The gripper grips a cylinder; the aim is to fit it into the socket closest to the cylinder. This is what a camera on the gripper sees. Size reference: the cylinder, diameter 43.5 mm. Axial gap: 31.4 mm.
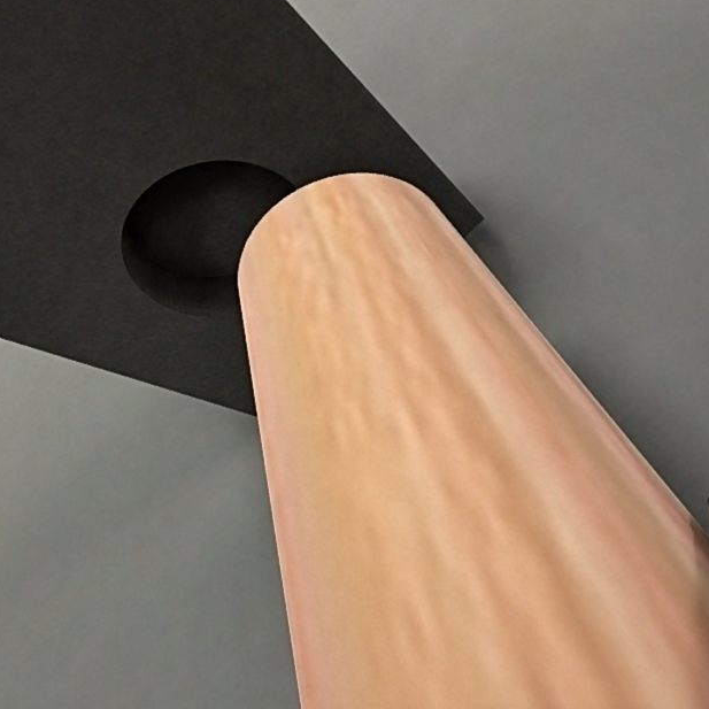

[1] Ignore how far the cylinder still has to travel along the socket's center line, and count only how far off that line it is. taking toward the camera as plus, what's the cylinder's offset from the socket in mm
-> +4 mm
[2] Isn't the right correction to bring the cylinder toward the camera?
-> No
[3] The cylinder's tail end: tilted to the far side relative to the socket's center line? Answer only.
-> no
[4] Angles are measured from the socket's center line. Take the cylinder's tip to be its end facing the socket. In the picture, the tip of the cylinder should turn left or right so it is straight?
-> left
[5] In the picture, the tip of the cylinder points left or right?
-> right
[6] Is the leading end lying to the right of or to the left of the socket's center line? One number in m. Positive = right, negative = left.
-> 0.022
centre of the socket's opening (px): [226, 245]
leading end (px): [350, 271]
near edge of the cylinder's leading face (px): [321, 178]
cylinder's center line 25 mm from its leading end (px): [389, 356]
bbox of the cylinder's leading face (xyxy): [238, 172, 448, 350]
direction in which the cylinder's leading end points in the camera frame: [-0.36, -0.56, 0.75]
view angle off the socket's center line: 33°
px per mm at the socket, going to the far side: 3.5
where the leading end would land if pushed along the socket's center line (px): [309, 199]
